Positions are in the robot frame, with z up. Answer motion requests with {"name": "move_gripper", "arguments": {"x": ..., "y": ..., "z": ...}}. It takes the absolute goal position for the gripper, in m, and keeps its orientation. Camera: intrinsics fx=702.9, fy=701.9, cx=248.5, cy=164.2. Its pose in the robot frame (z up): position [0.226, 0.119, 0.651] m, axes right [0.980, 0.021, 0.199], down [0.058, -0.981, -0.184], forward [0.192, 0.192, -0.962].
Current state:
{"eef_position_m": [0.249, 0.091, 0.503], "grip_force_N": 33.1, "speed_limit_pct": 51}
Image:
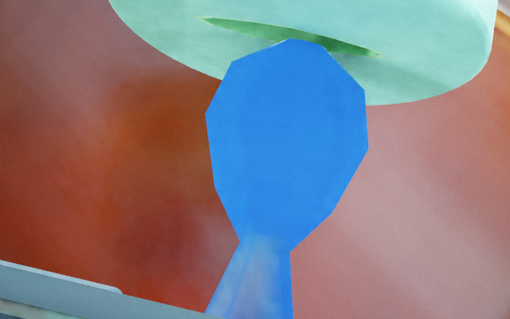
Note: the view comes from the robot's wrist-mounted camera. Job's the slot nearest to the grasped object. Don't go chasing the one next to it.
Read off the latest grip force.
33.1 N
